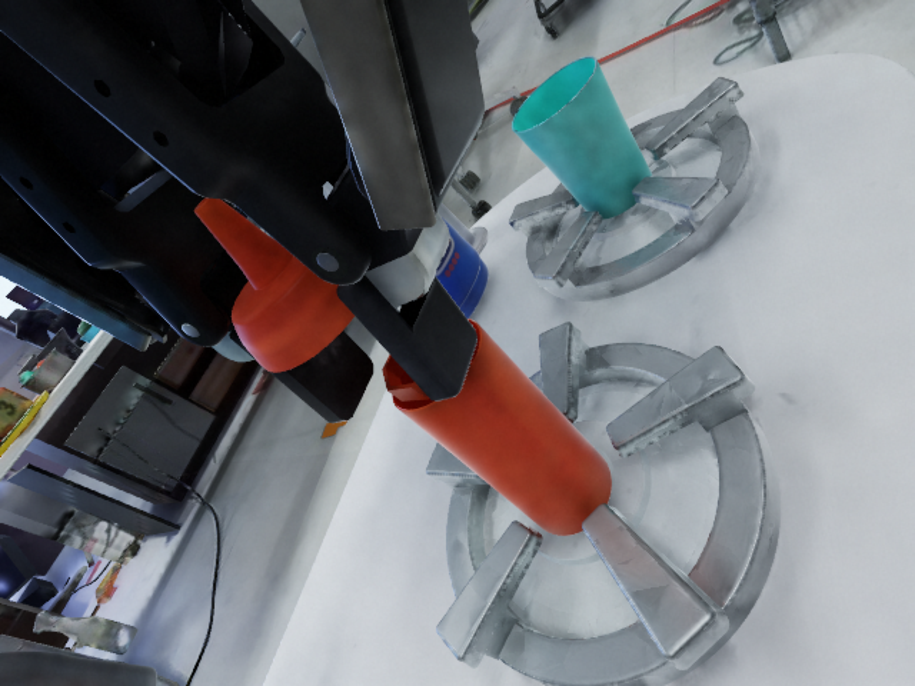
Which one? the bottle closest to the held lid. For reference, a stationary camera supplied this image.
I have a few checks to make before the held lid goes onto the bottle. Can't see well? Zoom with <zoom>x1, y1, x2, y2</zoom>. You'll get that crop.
<zoom>160, 150, 630, 620</zoom>
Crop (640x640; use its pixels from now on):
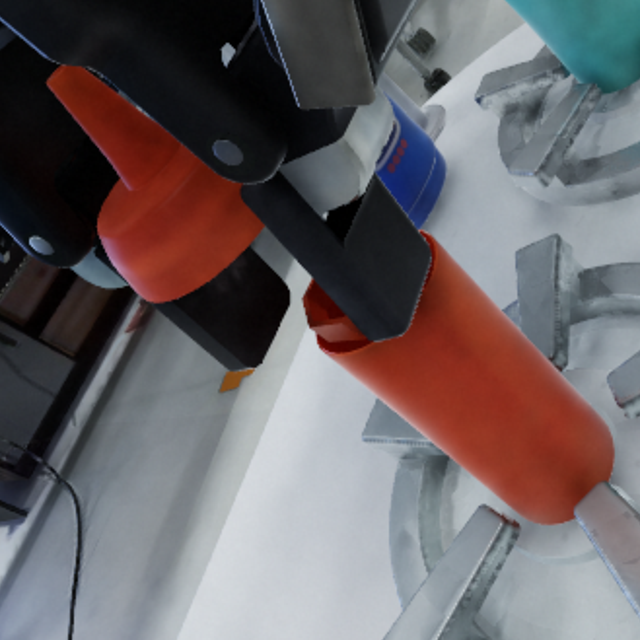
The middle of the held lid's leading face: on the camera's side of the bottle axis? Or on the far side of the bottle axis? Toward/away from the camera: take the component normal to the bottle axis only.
Camera's side
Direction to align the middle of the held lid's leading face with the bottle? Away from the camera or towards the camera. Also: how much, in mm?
Away, 13.4 mm
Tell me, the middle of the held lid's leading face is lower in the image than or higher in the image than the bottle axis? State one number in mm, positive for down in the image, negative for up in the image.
7.8
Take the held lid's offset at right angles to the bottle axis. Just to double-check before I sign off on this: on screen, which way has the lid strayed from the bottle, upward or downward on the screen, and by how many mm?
Downward, 7.8 mm
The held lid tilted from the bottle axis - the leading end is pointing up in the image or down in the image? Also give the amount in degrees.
Down, 3°
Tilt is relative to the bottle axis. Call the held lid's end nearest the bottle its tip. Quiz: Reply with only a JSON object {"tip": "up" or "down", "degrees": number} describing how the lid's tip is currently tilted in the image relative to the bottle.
{"tip": "down", "degrees": 3}
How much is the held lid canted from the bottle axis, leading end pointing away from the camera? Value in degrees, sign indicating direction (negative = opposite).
5
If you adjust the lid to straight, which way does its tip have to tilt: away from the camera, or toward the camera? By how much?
Toward the camera, 5 degrees
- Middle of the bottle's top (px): (350, 269)
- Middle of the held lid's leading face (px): (216, 218)
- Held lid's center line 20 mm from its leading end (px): (120, 137)
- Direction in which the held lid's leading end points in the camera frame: [0.58, 0.58, 0.57]
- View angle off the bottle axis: 62°
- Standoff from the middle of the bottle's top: 33.3 mm
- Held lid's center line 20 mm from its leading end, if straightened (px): (114, 141)
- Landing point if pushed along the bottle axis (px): (351, 320)
